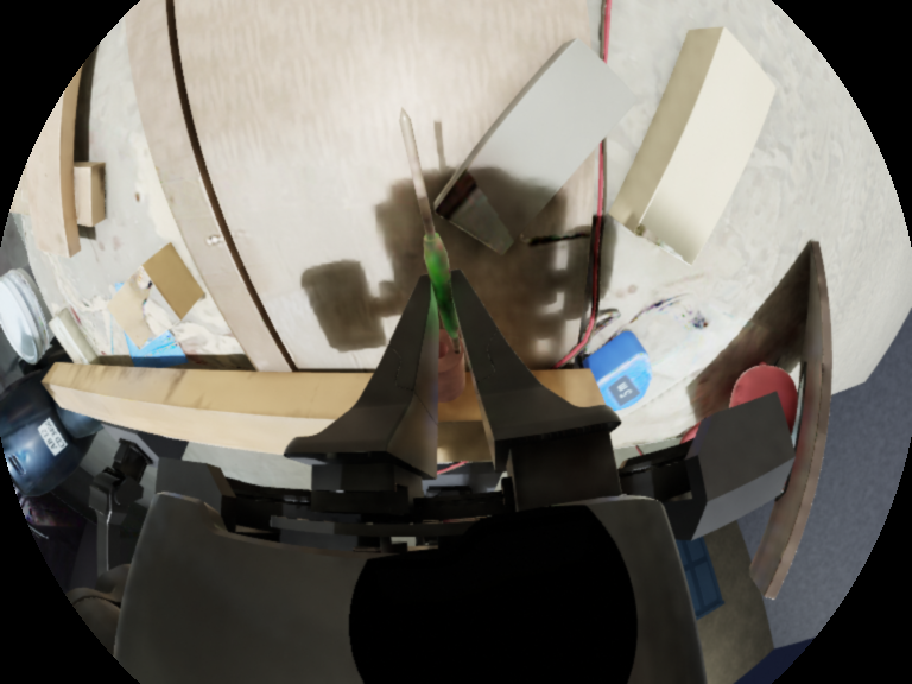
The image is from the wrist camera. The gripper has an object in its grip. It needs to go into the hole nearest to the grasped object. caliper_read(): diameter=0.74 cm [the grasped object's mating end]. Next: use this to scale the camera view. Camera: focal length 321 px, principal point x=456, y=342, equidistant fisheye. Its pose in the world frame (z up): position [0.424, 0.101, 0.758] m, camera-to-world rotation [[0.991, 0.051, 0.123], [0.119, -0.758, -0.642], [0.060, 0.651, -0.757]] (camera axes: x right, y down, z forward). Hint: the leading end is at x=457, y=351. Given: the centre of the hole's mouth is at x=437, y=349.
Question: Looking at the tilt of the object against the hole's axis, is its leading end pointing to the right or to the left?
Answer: Right
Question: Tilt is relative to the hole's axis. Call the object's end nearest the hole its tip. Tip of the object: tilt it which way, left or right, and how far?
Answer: 4° to the left
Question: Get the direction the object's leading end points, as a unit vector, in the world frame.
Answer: [0.25, -0.93, -0.26]
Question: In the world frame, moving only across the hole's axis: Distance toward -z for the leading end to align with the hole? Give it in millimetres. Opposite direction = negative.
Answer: 3.5
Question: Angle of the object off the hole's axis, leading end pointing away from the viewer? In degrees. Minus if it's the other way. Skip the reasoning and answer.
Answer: -1
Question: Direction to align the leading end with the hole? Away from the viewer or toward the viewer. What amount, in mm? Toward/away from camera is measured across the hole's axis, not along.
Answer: Away, 4.2 mm
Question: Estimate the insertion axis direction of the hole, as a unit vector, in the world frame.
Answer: [0.18, -0.94, -0.28]
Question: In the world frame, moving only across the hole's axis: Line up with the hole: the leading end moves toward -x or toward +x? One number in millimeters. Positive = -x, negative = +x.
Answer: 9.8
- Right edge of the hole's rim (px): x=448, y=348
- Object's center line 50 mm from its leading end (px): x=441, y=280
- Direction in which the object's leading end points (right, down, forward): [0.12, 0.55, 0.83]
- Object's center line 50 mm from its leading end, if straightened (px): x=451, y=280
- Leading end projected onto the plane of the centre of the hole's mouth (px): x=457, y=354
